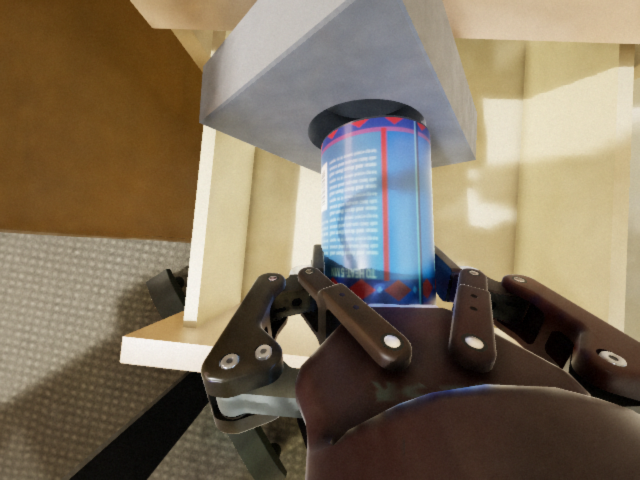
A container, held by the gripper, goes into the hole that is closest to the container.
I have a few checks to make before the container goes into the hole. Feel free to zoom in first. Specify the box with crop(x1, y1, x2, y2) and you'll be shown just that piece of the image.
crop(230, 100, 530, 400)
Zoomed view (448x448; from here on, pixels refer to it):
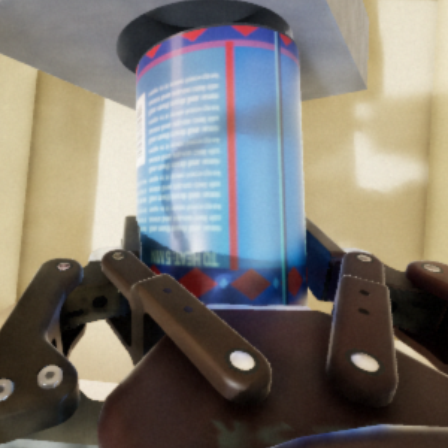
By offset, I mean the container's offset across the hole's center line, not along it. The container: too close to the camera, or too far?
Too far
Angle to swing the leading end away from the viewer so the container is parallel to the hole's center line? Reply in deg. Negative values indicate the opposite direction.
-1
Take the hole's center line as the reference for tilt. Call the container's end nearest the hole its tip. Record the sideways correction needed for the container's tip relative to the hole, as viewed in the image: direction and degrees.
Right, 3°
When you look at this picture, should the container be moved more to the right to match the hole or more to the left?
left
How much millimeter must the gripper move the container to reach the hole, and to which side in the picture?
6 mm to the left
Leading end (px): (213, 68)
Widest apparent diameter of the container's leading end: 163 px
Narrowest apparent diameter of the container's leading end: 75 px
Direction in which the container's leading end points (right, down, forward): [0.00, -1.00, 0.07]
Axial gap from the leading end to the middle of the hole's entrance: 3 mm
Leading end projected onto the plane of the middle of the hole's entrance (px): (213, 63)
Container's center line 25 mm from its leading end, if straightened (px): (210, 120)
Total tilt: 4°
